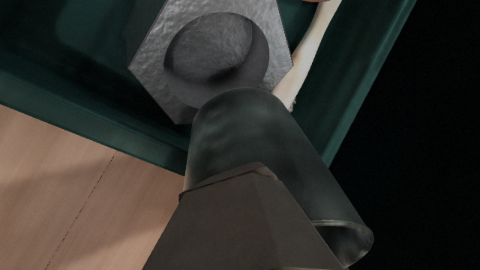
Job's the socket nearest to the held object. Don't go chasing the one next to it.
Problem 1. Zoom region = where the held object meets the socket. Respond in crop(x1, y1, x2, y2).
crop(90, 0, 350, 260)
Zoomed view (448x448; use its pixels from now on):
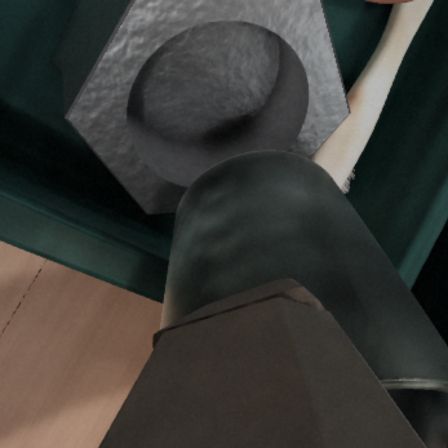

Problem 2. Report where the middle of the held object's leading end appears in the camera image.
[257, 213]

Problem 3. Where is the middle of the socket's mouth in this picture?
[221, 115]

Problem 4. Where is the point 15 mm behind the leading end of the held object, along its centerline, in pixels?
[265, 246]

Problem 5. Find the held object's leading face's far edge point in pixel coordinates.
[278, 259]

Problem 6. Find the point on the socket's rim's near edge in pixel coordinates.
[184, 30]

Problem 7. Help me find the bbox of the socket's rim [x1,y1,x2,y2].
[126, 20, 309, 189]

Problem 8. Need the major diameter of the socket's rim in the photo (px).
188

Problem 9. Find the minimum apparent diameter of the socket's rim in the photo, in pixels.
162

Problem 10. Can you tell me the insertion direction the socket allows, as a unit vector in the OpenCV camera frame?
[-0.29, -0.69, 0.66]

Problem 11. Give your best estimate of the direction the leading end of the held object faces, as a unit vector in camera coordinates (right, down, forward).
[-0.17, -0.73, 0.66]

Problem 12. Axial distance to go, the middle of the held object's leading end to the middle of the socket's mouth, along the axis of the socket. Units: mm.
32 mm

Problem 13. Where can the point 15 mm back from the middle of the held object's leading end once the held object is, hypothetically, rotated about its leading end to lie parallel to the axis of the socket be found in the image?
[271, 244]

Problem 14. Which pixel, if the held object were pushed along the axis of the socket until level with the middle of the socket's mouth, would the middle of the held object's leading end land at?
[232, 156]

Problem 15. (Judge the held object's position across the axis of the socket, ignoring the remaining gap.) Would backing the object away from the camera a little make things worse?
Yes

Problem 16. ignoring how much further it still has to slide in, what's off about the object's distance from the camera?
it's too far

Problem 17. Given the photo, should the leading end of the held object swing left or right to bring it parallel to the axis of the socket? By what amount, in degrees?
7° left

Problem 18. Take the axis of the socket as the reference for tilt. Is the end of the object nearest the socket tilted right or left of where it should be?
right
